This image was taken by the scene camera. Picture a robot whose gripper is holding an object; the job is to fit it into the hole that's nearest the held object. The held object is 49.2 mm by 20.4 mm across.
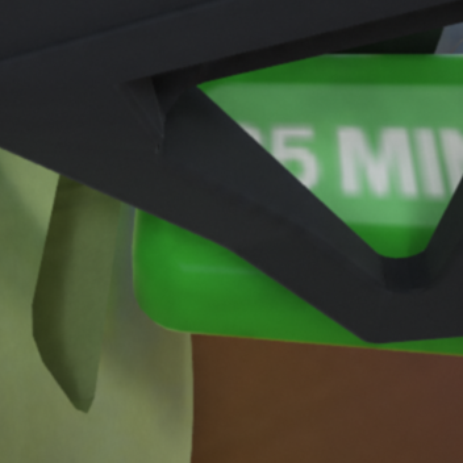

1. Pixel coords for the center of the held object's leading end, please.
(139, 184)

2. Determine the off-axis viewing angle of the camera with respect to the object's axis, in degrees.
87

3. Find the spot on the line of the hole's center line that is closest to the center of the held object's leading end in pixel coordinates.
(114, 238)

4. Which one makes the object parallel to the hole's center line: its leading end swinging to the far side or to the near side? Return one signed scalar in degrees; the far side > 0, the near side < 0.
14

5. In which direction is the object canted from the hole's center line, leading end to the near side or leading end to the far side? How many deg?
14 deg to the near side

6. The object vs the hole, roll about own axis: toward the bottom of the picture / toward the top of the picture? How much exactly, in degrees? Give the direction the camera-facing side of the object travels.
6 deg down

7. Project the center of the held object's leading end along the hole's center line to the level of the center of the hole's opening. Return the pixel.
(112, 189)

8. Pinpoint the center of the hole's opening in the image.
(83, 243)

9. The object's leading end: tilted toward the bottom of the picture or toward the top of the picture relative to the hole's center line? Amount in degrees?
13 deg up

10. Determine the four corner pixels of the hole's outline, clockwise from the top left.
(78, 85), (124, 178), (90, 429), (25, 337)

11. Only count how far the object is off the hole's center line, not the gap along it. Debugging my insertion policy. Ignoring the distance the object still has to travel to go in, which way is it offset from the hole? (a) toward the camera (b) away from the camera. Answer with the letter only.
b
